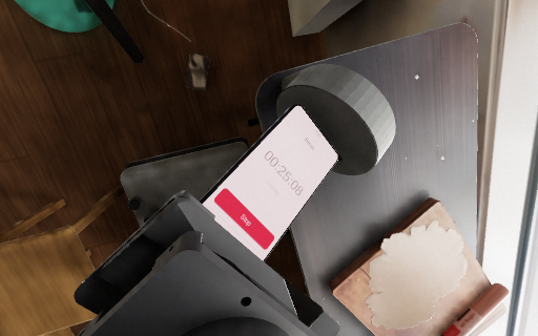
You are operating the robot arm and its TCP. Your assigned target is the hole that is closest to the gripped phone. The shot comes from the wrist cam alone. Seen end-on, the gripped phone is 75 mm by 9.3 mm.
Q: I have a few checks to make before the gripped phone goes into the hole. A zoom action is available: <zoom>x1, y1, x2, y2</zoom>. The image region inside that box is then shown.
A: <zoom>170, 20, 440, 290</zoom>
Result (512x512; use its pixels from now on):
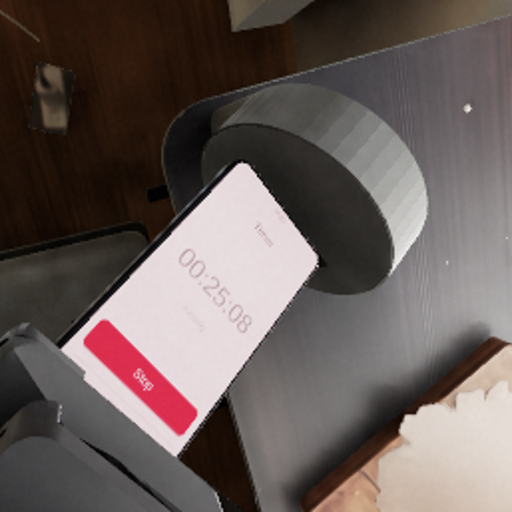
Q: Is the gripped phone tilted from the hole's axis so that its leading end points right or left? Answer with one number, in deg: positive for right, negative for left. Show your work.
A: Leading end at (280, 209)
50 mm back along its center line: (226, 273)
If it were straight, that would be at (223, 275)
The difference has a component of 1.7 px right
At about 2.01 px/mm, that's 1.7 / 2.01 = 0.8 mm
Its rear end leans asin(0.8 / 50) = 1° that way, so its leading end points left
=> -1
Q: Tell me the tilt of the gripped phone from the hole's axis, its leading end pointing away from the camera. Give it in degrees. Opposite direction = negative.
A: 5
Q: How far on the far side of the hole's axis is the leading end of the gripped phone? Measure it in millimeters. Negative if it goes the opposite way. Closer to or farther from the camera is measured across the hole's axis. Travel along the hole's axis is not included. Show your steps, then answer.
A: Leading end at (280, 209), hole at (285, 219)
Gap along the axis ≈ 10.2 mm
Pushed straight in, it lands at (291, 197)
Its miss has a component of 21.0 px towards the camera
Scale that way ≈ 1.0 px/mm
Offset = 21.0 / 1.0 = 21.0 mm
=> -21.0
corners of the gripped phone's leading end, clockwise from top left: (238, 162), (248, 157), (320, 254), (309, 256)
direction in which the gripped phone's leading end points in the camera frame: [0.61, -0.69, 0.38]
